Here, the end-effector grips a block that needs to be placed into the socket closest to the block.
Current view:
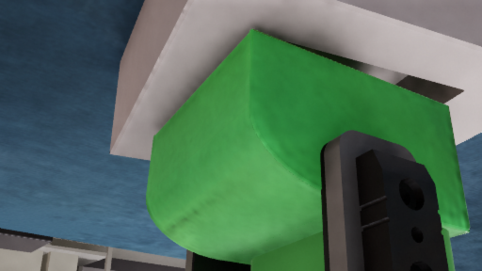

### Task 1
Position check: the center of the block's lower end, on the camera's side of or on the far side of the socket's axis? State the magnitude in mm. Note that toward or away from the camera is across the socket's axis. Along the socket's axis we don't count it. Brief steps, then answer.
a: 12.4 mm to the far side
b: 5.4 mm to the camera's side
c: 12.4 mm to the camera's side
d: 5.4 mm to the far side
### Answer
Leading end at (289,121), socket at (304,119)
Gap along the axis ≈ 3.3 mm
Pushed straight in, it lands at (289,111)
Its miss has a component of 8.3 px towards the camera
Scale that way ≈ 1.55 px/mm
Offset = 8.3 / 1.55 = 5.4 mm
Final answer: b
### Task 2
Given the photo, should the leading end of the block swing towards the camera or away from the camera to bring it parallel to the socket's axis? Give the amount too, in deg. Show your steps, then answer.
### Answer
If it were straight, the block would be seen about 63° from end-on
It's seen about 61° from end-on
Its rear end leans 63 - 61 = 2° towards the camera, so its leading end points away from the camera
Final answer: 2° towards
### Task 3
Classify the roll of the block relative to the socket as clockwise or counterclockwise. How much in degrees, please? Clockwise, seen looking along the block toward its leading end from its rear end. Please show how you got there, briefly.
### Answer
Across its leading end, its midline runs from (193,91) to (370,147)
Matched to the socket, that would run from (189,96) to (376,143)
So it's rolled about 5° clockwise
Final answer: 5° clockwise
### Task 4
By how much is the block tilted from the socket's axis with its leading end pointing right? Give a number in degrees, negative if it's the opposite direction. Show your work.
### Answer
Leading end at (289,121)
30 mm back along its center line: (291,219)
If it were straight, that would be at (295,220)
The difference has a component of 4.1 px left
At about 3.73 px/mm, that's 4.1 / 3.73 = 1.1 mm
Its rear end leans asin(1.1 / 30) = 2° that way, so its leading end points right
Final answer: 2
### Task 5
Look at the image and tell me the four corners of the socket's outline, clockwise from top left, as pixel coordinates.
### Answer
(253,32), (465,90), (334,171), (171,143)
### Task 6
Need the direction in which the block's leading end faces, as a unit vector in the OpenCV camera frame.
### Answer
[0.03, -0.89, 0.46]
